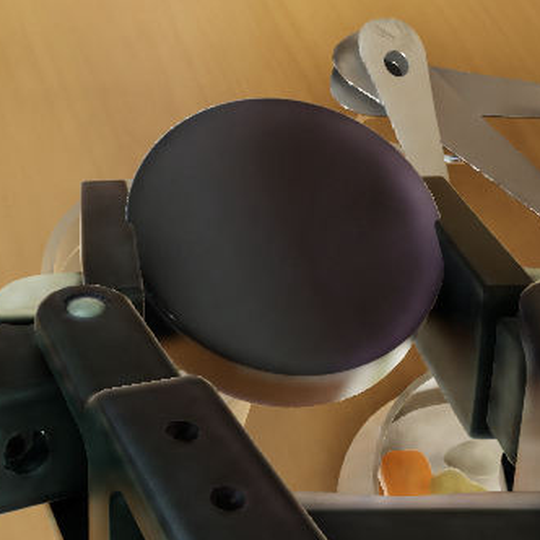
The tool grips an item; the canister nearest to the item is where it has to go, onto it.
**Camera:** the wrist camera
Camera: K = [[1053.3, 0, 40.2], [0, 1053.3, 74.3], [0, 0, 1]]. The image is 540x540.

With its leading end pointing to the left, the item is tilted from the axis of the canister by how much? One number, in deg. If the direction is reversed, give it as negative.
0
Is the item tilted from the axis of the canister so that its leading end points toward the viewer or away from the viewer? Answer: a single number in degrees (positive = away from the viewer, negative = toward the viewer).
1
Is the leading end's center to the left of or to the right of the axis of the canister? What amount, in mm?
17.3 mm right
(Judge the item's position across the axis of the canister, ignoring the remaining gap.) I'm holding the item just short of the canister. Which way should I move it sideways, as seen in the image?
Left.
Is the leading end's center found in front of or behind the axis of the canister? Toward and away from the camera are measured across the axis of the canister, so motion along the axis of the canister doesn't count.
In front
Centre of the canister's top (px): (155, 273)
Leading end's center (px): (271, 262)
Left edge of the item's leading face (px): (125, 232)
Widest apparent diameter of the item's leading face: 309 px
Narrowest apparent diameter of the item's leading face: 261 px
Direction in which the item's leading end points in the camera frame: [0.04, 0.61, 0.79]
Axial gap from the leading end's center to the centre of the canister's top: 18.3 mm
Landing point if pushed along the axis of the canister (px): (256, 317)
